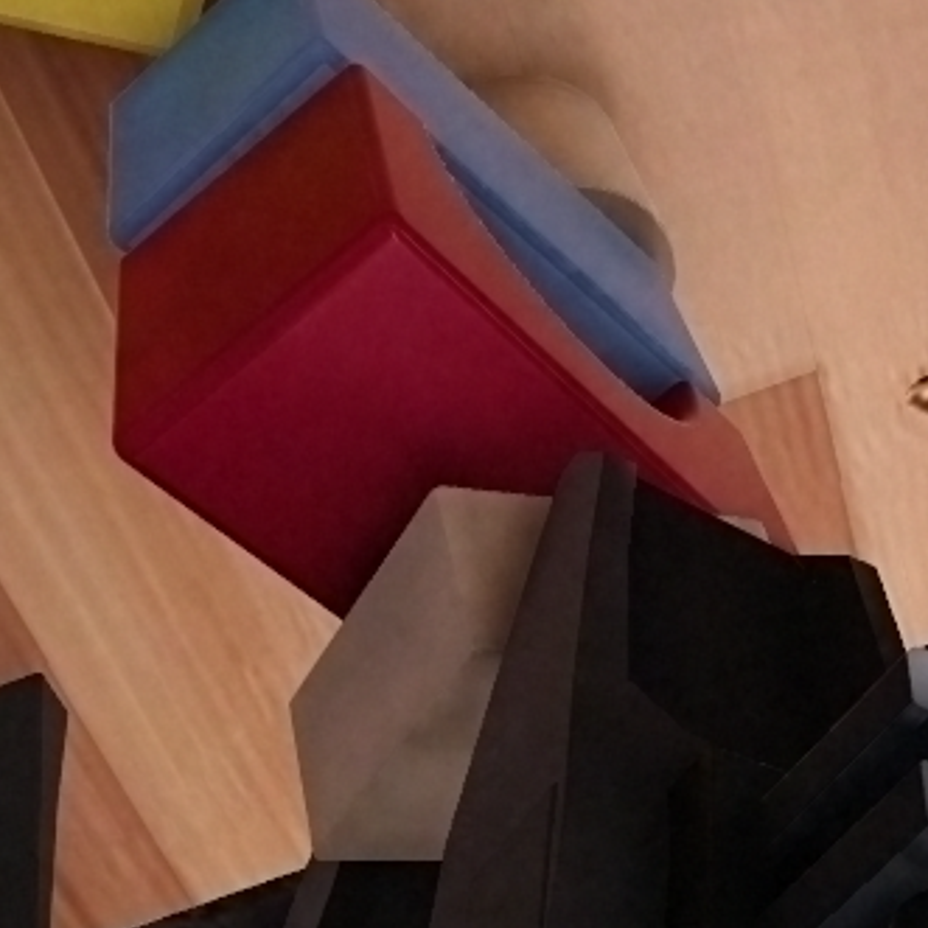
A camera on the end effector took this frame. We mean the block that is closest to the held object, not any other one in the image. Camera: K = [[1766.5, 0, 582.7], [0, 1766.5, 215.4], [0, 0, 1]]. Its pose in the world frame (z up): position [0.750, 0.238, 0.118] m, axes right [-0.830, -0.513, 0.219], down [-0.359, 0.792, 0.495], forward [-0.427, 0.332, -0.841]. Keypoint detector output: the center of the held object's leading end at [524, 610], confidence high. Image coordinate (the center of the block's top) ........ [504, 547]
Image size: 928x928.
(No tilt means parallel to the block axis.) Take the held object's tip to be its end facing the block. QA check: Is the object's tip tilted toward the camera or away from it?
The tip is tilted 15° toward the camera.
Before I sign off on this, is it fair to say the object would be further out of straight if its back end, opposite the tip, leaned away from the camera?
Yes
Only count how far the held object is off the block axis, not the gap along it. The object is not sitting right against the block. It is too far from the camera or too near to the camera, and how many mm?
Too far from the camera, by 1.6 mm.
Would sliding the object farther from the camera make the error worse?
Yes
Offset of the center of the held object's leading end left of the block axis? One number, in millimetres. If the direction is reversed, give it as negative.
-0.2
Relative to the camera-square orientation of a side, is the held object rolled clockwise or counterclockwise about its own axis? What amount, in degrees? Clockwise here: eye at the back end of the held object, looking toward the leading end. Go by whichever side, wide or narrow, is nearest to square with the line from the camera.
35° clockwise
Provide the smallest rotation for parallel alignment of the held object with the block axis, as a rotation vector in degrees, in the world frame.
[12, 10, 0]
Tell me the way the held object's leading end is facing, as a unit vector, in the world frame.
[0.18, -0.20, -0.96]
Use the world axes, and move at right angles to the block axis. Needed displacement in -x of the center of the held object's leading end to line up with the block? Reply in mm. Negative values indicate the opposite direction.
-1.2
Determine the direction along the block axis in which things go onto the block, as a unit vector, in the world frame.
[0.00, 0.00, -1.00]
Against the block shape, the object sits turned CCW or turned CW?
CCW
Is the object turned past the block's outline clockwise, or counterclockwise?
counterclockwise
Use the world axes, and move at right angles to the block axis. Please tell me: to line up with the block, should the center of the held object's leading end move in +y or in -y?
-y
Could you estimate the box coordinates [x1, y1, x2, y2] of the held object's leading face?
[284, 481, 765, 713]
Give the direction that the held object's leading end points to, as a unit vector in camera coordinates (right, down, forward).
[-0.26, -0.70, 0.67]
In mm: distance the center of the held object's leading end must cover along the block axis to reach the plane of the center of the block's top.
6.0 mm
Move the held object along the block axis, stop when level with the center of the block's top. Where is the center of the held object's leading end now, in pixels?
[510, 560]
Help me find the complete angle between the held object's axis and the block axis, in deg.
15
